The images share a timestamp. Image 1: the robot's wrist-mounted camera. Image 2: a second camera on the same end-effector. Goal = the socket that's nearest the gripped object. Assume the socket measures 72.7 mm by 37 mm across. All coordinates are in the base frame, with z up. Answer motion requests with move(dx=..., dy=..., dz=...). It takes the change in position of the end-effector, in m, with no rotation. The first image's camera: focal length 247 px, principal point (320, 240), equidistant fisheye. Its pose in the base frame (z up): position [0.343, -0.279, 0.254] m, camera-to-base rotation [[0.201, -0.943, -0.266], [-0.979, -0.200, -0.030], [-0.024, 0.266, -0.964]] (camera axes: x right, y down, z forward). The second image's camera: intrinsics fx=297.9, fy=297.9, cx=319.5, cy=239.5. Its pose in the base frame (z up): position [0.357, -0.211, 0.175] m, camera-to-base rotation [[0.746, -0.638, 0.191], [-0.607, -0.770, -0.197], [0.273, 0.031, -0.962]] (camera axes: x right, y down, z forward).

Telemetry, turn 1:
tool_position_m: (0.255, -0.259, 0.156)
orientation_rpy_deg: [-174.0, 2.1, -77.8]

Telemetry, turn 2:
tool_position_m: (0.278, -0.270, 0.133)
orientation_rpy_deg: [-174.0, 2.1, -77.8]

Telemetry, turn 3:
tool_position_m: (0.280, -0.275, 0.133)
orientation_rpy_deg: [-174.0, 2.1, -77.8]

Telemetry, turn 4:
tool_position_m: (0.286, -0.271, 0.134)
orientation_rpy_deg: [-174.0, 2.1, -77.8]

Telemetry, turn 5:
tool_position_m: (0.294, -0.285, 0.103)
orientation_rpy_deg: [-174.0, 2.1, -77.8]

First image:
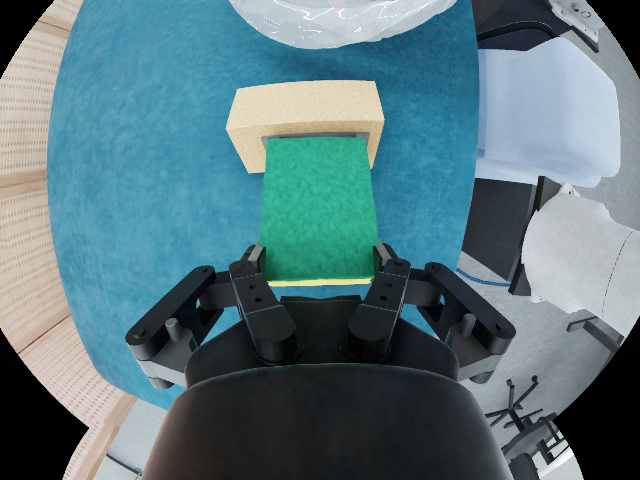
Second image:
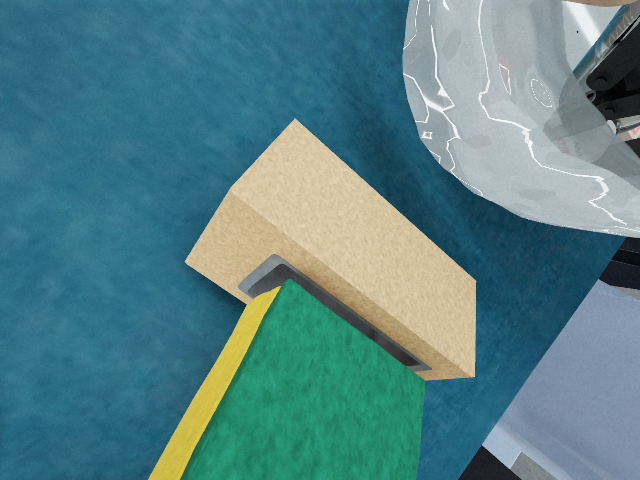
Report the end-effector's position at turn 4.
(0.286, -0.271, 0.134)
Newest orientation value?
[-174.0, 2.1, -77.8]
